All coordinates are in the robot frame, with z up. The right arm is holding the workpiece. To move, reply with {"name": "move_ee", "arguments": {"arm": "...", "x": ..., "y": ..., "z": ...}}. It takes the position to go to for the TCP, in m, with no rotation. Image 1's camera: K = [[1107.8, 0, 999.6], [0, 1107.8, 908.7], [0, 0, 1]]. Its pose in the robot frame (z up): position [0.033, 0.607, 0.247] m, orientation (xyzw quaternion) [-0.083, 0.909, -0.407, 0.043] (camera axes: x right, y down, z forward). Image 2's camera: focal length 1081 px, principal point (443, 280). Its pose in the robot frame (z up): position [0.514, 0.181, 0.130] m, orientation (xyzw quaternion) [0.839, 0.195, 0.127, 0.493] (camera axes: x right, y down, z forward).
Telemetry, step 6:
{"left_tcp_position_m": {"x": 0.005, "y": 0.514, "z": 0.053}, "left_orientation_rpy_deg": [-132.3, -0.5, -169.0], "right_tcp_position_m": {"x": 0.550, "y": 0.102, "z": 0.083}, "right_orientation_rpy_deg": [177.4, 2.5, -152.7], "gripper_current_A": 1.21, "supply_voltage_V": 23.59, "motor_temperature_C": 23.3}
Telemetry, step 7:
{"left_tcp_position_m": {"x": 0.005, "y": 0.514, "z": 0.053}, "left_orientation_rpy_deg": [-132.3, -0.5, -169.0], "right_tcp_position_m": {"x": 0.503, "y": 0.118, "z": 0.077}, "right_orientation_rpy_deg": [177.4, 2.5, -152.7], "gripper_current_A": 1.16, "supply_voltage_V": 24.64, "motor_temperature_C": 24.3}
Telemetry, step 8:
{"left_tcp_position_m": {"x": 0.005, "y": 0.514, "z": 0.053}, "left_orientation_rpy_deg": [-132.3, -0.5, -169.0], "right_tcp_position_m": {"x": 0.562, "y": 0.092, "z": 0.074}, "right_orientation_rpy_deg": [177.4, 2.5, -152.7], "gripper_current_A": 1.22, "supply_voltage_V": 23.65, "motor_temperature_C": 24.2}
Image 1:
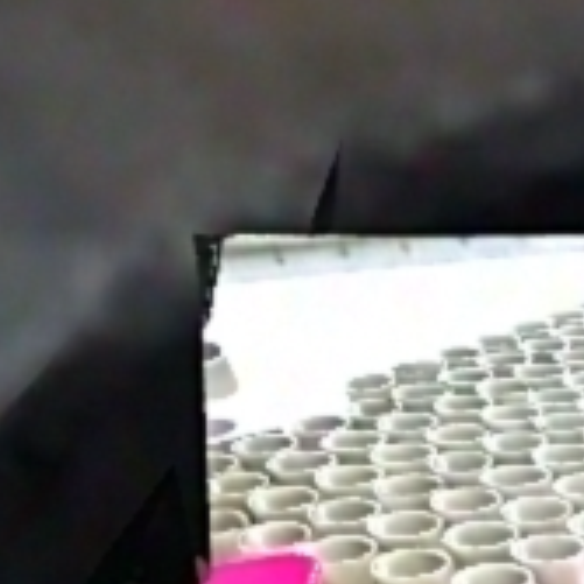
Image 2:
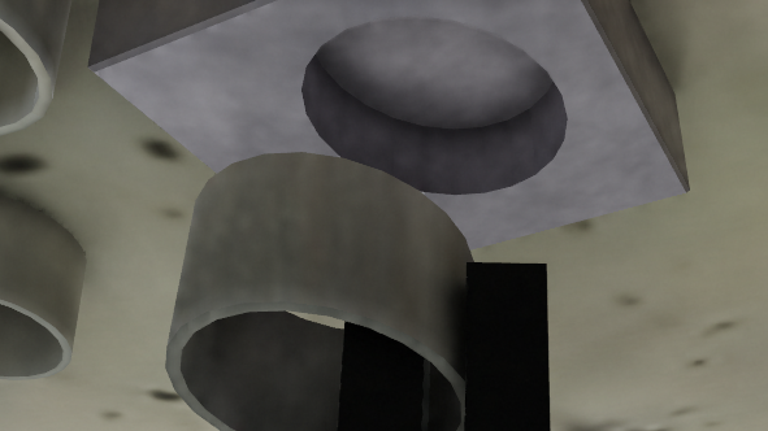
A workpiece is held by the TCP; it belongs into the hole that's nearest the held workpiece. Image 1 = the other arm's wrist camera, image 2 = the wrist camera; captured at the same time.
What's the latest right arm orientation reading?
[177.4, 2.5, -152.7]
